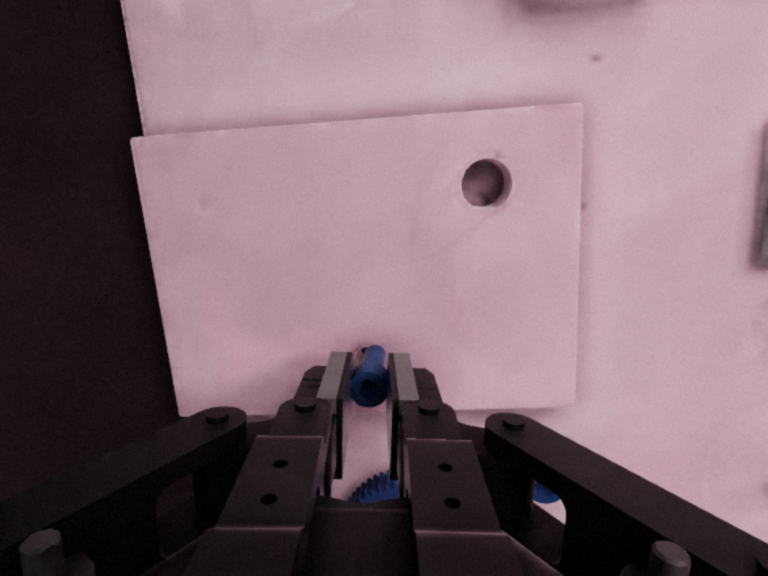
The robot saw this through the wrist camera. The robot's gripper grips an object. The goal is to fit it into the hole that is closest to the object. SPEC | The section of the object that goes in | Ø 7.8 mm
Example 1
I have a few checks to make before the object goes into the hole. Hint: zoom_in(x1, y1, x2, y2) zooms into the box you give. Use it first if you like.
zoom_in(320, 300, 420, 400)
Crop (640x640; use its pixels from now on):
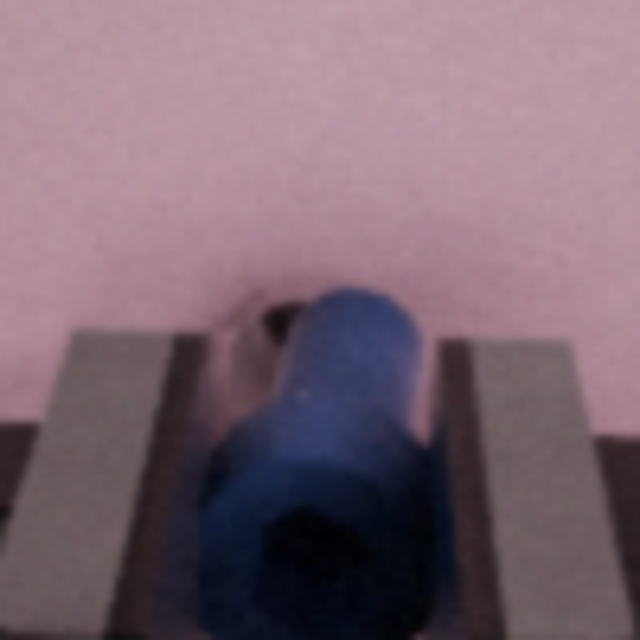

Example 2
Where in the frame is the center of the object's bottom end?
[355, 349]

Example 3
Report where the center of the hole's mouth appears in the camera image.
[302, 375]

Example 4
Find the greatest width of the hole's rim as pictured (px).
148 px

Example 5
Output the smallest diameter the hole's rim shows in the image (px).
137 px

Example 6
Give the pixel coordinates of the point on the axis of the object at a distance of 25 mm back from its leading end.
[312, 560]

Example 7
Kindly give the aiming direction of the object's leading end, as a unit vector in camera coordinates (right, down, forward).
[0.07, -0.27, 0.96]

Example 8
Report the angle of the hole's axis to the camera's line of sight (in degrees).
23 degrees

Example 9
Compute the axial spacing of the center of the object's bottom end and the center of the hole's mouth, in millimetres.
1 mm

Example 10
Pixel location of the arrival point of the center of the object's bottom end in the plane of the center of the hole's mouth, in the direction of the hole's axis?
[357, 341]

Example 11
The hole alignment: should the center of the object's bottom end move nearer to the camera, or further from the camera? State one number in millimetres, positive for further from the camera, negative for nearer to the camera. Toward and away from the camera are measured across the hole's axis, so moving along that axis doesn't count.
3

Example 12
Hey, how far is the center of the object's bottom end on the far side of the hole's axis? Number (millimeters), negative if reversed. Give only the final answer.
-3

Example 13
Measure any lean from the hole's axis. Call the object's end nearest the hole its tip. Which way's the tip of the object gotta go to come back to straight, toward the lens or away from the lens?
Away

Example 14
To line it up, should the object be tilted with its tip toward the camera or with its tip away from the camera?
Tilt it 2° with its tip away from the camera.

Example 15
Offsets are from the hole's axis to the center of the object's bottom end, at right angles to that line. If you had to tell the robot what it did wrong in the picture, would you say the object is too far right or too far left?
I'd say it's too far right.

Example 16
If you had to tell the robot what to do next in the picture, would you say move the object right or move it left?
I'd say move it left.
